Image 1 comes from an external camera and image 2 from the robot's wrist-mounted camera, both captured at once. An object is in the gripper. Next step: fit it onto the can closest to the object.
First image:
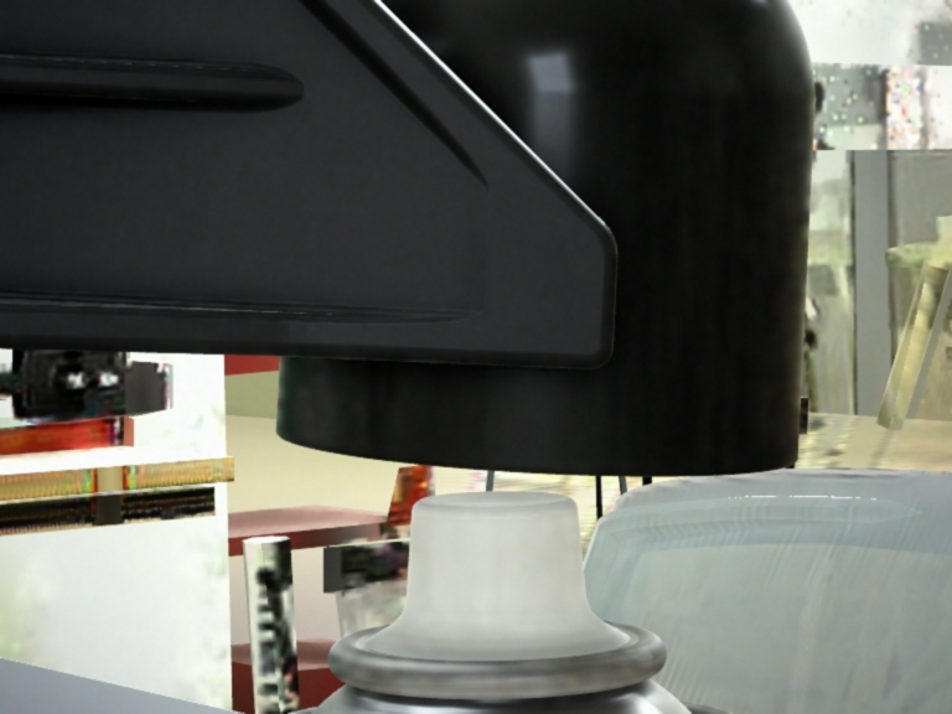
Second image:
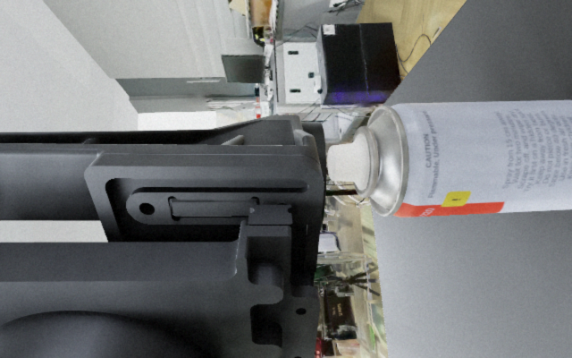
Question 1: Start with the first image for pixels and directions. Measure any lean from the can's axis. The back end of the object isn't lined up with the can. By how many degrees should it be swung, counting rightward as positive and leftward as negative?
-3.9°

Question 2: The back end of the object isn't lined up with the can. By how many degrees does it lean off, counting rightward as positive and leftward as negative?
+3.9°

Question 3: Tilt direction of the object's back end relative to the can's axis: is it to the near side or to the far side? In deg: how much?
Near side, 1.2°

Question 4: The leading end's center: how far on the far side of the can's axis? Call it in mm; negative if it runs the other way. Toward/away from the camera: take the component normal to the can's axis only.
8.9
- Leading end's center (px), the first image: x=536, y=445
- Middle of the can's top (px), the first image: x=493, y=498
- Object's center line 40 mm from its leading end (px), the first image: x=557, y=44
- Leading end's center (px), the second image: x=318, y=177
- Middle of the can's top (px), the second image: x=330, y=163
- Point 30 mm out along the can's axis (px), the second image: x=264, y=165
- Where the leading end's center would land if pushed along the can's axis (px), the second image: x=327, y=176
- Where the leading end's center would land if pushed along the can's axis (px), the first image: x=536, y=488

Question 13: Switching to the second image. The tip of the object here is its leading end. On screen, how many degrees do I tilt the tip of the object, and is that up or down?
2.7°, up

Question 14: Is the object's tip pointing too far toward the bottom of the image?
Yes
